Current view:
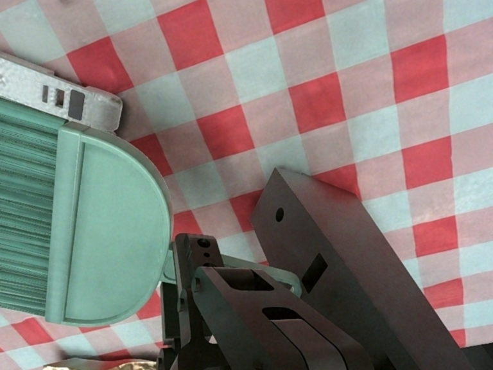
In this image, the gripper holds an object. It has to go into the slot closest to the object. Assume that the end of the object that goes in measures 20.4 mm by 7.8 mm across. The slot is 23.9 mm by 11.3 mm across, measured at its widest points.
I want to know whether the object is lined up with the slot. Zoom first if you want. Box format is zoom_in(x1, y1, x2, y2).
zoom_in(220, 240, 350, 370)
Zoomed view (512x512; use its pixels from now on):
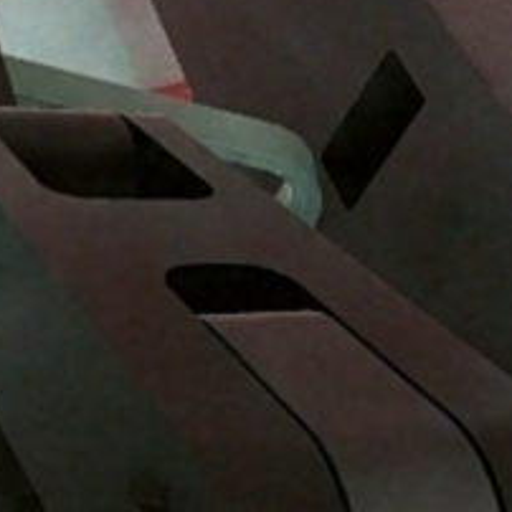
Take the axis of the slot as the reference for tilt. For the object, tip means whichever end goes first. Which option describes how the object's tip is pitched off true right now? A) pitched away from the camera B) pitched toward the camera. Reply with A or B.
B
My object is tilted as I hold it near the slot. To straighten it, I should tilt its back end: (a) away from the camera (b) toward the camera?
b
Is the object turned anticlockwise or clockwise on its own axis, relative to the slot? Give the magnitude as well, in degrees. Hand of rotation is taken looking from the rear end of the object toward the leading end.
1° clockwise
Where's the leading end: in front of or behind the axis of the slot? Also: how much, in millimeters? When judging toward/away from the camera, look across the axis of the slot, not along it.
0.1 mm in front
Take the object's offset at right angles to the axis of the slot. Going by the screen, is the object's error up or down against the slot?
The error is down on the screen.
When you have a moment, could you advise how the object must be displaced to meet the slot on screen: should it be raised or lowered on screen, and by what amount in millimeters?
Raised, 11.4 mm
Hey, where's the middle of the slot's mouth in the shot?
[369, 130]
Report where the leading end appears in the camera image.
[311, 204]
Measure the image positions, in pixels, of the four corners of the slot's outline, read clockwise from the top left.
[390, 46], [426, 100], [348, 214], [318, 156]
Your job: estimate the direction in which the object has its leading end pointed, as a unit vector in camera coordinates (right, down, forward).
[0.94, 0.28, 0.18]
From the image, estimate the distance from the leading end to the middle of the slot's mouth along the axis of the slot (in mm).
10.3
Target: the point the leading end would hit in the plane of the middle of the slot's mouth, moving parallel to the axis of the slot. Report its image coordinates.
[367, 209]
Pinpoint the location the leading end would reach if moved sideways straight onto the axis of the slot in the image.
[314, 123]
